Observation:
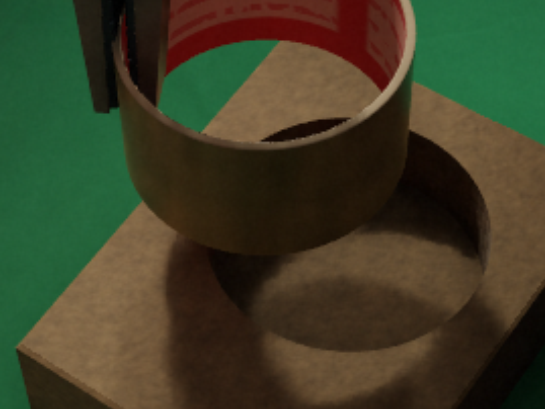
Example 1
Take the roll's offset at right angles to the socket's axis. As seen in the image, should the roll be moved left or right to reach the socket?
Right
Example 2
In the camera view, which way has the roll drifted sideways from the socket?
To the left
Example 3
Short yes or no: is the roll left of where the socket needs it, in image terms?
Yes
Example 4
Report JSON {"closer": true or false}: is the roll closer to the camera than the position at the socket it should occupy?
{"closer": false}
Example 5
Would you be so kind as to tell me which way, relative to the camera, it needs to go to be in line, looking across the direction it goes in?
Toward the camera
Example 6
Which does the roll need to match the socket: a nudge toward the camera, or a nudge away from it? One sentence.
It needs a nudge toward the camera.
